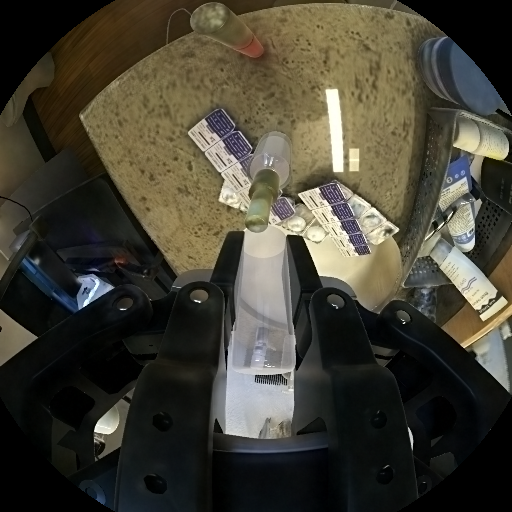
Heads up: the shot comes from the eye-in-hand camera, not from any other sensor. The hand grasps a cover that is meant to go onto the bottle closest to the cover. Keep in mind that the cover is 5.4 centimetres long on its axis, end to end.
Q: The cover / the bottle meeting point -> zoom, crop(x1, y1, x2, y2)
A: crop(170, 190, 350, 370)
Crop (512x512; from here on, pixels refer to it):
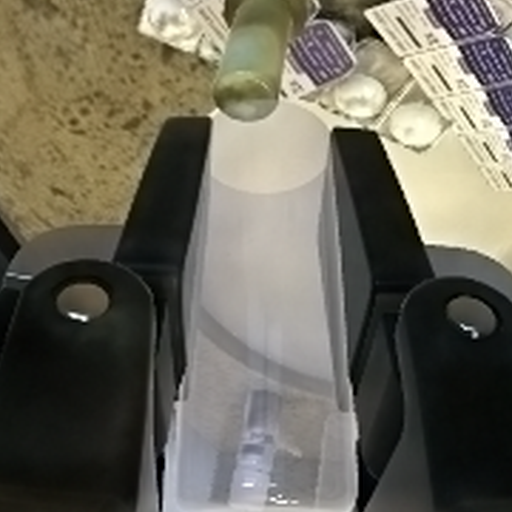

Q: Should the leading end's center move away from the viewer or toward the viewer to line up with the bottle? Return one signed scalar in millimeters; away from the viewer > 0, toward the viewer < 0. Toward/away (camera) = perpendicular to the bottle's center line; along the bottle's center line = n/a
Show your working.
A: Leading end at [264, 149], bottle at [244, 100]
Gap along the axis ≈ 14.0 mm
Pushed straight on, it lands at [276, 93]
Its miss has a component of 13.6 px toward the viewer
Scale that way ≈ 4.28 px/mm
Offset = 13.6 / 4.28 = 3.2 mm
Final answer: 3.2

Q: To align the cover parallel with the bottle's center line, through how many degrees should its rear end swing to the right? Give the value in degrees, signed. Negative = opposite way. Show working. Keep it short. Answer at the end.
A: Leading end at [264, 149]
50 mm back along its center line: [264, 479]
If it were straight, that would be at [199, 473]
The difference has a component of 64.5 px to the right
At about 9.08 px/mm, that's 64.5 / 9.08 = 7.1 mm
Its rear end leans asin(7.1 / 50) = 8° that way, so its leading end points to the left
Final answer: -8

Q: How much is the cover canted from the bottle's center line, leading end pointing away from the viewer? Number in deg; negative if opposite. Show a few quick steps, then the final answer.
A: If it were straight, the cover would be seen about 46° from end-on
It's seen about 45° from end-on
Its rear end leans 46 - 45 = 1° toward the viewer, so its leading end points away from the viewer
Final answer: 1

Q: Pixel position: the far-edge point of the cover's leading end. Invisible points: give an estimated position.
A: [254, 193]

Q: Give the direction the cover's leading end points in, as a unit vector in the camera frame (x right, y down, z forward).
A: [0.02, -0.76, 0.65]

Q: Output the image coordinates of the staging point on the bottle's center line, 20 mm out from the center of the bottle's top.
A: [223, 183]

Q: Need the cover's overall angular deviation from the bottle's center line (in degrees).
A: 8
